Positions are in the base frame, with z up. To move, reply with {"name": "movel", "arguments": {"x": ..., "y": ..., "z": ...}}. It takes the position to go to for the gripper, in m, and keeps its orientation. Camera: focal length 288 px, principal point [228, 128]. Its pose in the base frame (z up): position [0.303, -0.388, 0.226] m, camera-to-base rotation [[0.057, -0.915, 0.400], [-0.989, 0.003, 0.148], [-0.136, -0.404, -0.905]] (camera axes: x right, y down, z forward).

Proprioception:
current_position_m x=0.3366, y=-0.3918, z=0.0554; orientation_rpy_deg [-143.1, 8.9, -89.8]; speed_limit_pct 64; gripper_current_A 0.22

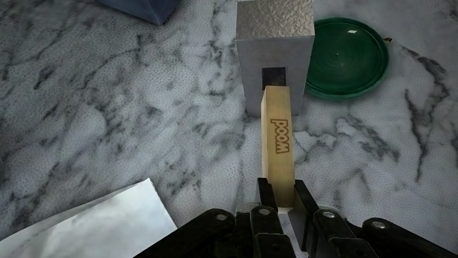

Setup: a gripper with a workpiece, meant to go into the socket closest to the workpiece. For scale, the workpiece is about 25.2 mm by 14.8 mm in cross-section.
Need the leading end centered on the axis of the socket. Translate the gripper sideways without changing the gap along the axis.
{"name": "movel", "arguments": {"x": 0.3366, "y": -0.3920, "z": 0.0560}}
